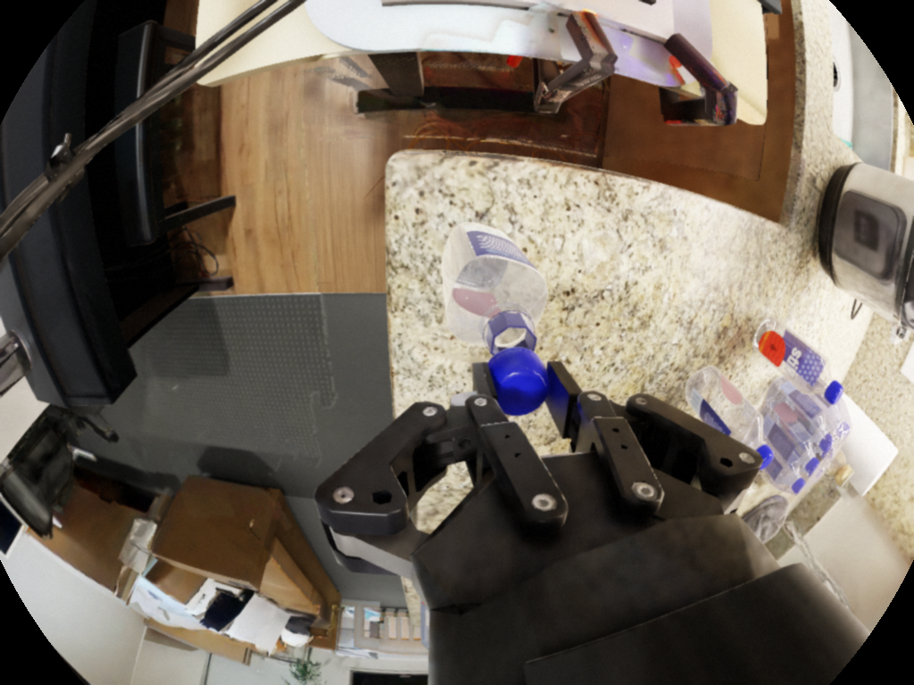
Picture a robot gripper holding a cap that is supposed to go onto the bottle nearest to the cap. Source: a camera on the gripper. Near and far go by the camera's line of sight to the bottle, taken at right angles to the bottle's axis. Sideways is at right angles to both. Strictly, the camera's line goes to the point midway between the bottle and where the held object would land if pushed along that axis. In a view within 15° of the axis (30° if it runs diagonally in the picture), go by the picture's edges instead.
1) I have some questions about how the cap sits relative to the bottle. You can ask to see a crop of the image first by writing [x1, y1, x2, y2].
[430, 310, 550, 430]
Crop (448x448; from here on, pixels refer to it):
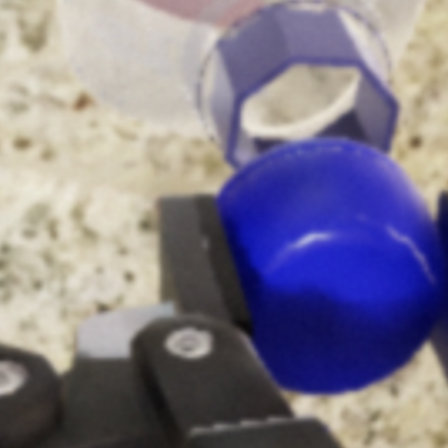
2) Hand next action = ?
Swing the cap's tail end 4 deg farther from the camera, pivoting on its leading end. Move the cap 5 mm right and 6 mm closer to the camera. Then guide it straight on.
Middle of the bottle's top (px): (313, 133)
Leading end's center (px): (312, 231)
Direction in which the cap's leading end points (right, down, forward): [-0.02, -0.46, 0.89]
